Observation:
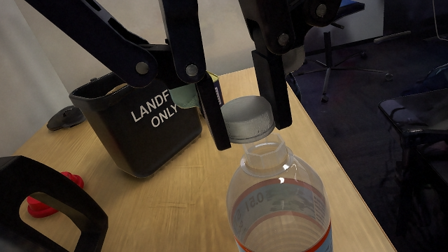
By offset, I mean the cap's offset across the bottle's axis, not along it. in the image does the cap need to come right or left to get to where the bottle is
right

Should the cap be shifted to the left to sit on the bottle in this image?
No
